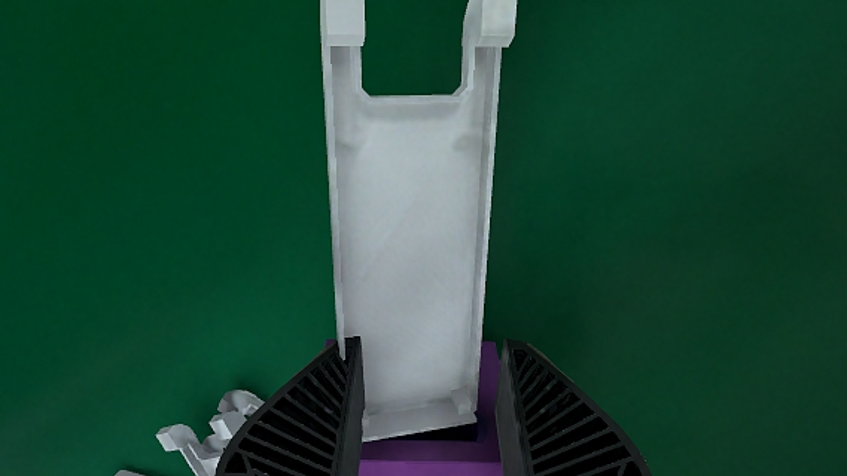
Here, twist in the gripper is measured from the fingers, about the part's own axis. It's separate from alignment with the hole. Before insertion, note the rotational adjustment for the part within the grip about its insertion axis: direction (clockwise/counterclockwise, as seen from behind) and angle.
Clockwise, 17°

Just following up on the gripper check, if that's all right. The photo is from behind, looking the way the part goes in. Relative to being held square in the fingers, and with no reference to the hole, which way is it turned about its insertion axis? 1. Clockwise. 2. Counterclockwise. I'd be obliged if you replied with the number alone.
2

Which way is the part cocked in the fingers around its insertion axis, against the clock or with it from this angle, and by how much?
Against the clock, 17°

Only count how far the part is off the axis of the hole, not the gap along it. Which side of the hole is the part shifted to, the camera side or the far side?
The camera side, 2.7 mm.

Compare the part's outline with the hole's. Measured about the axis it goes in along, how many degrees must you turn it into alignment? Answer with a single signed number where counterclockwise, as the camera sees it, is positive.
-15 degrees

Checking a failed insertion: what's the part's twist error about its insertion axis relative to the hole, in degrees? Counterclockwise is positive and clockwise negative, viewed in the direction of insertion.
15°
